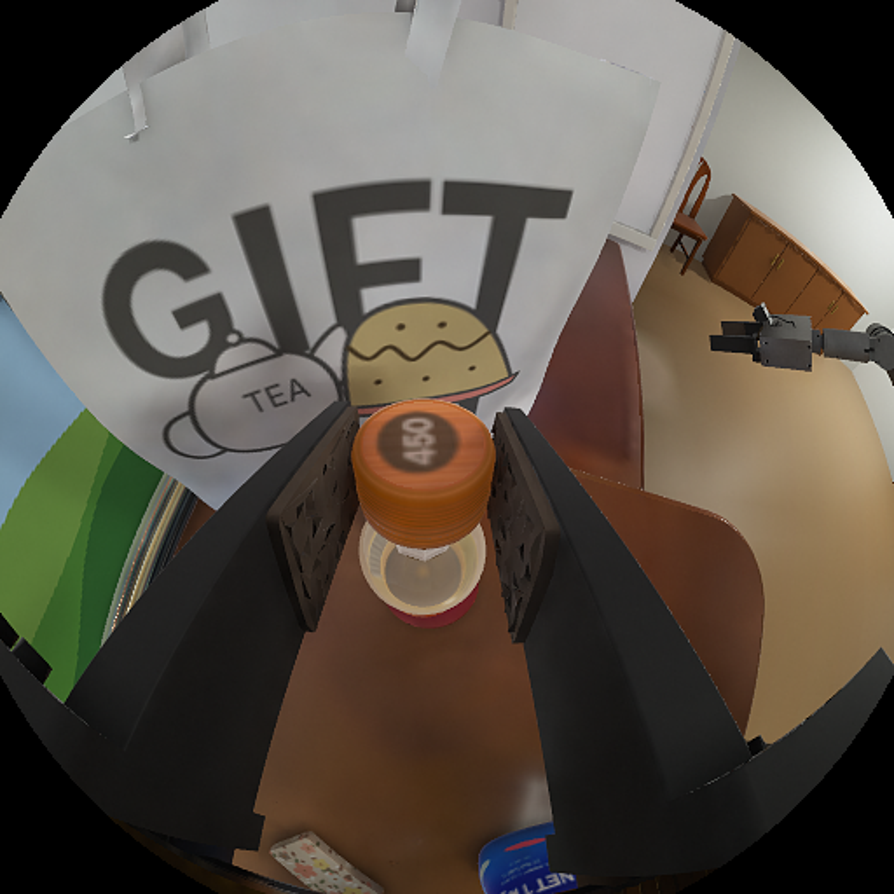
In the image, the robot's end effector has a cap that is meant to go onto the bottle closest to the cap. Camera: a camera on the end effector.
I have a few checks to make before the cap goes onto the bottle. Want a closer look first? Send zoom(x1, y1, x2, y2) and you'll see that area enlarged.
zoom(310, 350, 560, 600)
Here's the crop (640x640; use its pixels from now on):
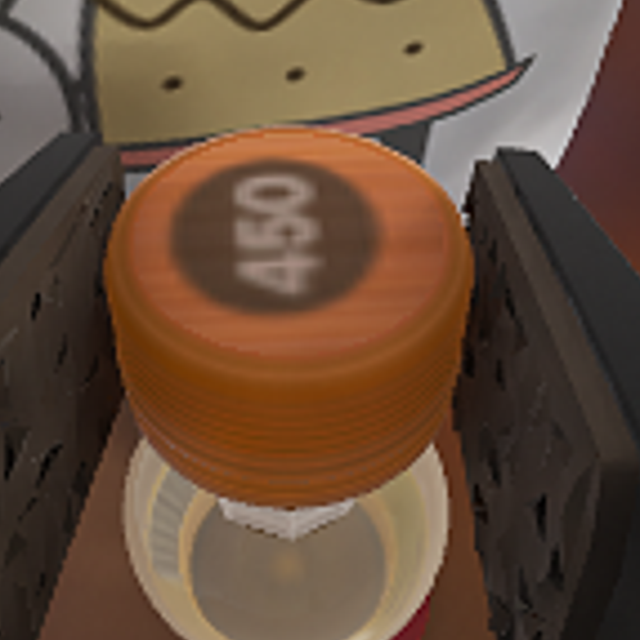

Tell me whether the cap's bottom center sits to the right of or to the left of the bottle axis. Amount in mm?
Right, 0.8 mm

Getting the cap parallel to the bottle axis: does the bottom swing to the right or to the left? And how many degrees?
Left, 0.2 degrees

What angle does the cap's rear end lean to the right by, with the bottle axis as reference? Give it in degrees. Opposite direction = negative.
-0.2

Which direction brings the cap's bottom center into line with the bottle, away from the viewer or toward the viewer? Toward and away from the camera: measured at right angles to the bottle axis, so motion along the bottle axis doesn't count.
Away

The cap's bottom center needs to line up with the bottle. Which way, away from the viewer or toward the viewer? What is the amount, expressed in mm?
Away, 5.0 mm

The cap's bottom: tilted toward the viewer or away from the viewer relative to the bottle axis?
Toward
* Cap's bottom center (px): (289, 366)
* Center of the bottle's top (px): (283, 430)
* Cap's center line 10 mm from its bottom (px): (289, 300)
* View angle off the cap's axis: 36.2 degrees
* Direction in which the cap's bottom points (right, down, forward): [-0.05, 0.69, 0.72]
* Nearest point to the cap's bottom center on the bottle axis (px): (280, 320)
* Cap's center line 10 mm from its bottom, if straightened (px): (289, 326)
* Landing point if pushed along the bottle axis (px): (290, 464)
